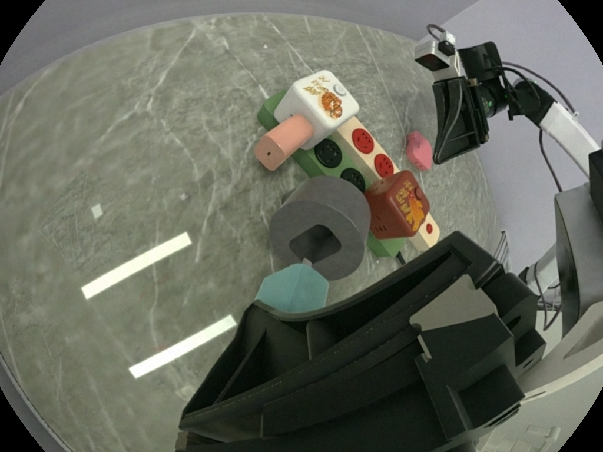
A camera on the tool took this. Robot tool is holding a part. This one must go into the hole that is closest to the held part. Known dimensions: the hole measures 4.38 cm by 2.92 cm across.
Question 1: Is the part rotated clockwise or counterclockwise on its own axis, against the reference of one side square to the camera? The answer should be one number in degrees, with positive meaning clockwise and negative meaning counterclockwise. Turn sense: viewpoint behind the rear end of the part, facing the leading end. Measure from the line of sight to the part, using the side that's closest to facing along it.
33
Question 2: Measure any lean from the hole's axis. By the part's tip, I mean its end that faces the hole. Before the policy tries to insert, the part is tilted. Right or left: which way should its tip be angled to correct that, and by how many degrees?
Right, 7 degrees
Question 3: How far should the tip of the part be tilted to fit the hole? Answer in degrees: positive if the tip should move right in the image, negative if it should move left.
+7°
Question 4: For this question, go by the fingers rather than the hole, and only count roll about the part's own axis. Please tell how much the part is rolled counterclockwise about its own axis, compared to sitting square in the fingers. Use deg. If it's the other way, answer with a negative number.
0
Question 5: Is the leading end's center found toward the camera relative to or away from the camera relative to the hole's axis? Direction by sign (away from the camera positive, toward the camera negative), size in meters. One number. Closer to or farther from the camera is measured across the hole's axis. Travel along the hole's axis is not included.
-0.0142
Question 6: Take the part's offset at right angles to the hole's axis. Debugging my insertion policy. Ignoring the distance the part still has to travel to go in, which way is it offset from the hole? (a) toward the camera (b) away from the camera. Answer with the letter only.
a
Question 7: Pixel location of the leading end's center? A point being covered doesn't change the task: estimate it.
x=301, y=263
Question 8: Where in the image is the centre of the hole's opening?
x=313, y=245
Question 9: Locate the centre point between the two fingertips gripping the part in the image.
x=281, y=308
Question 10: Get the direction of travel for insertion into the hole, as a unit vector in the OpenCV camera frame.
[0.34, -0.54, 0.77]
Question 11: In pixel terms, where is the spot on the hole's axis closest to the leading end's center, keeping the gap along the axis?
x=298, y=277
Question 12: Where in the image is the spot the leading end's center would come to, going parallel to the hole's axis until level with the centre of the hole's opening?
x=317, y=232
